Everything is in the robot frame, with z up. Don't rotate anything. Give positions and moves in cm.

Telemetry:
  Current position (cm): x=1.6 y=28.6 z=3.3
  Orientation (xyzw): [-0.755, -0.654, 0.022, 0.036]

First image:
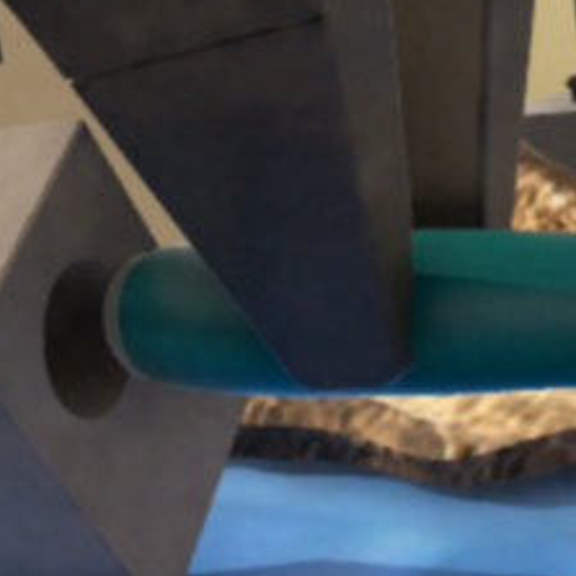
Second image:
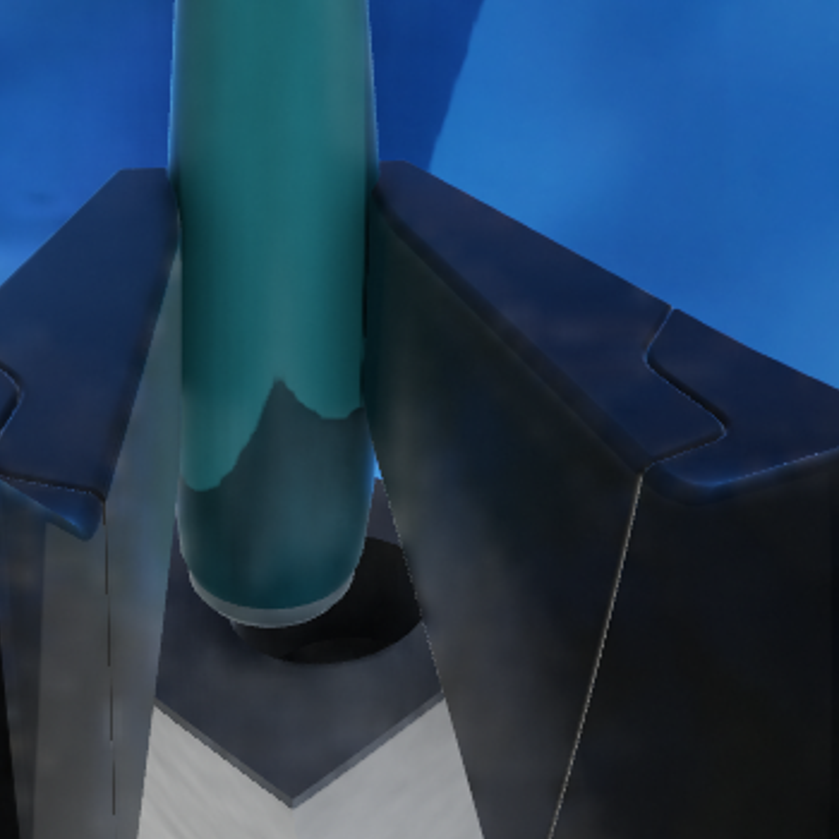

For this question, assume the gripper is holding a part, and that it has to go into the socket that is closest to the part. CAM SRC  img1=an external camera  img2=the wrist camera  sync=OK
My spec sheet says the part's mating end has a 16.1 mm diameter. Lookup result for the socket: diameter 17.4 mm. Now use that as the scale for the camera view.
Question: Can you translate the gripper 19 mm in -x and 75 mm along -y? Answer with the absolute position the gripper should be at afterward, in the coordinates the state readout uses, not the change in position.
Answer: x=-0.3 y=21.1 z=3.3
